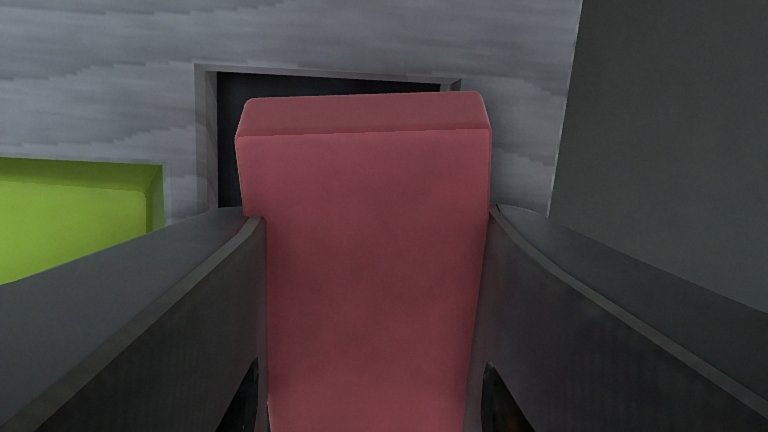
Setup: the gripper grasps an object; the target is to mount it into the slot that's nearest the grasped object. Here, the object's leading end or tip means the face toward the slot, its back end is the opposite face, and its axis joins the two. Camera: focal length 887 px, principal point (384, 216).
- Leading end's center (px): (372, 308)
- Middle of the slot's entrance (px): (318, 307)
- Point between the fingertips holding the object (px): (371, 266)
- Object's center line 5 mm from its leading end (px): (372, 342)
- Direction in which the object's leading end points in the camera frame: [-0.02, -0.51, 0.86]
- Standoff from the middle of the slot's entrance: 3.5 mm
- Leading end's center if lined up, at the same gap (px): (317, 327)
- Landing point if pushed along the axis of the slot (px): (371, 290)

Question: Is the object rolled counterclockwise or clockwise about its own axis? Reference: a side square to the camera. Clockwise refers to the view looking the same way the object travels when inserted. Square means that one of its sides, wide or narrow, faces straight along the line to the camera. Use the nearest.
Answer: Counterclockwise

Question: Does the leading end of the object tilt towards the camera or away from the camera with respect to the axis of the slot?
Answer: Towards

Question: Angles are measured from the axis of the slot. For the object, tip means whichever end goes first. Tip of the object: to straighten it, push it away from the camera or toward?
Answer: Away

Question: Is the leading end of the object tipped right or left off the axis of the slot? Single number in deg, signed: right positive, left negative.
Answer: 1

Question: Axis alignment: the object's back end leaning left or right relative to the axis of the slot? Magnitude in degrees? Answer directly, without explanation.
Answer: 1° left

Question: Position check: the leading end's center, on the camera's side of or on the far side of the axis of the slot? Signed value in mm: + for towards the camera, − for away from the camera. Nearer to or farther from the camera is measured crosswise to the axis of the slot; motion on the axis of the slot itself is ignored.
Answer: 2.0

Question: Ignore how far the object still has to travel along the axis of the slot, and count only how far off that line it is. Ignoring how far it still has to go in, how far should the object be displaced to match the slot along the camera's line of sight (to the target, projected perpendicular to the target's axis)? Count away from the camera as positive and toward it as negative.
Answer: +2.0 mm

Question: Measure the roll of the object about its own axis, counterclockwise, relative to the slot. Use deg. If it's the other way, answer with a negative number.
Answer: 6

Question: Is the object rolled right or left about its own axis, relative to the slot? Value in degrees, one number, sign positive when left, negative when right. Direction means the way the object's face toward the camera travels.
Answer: 6
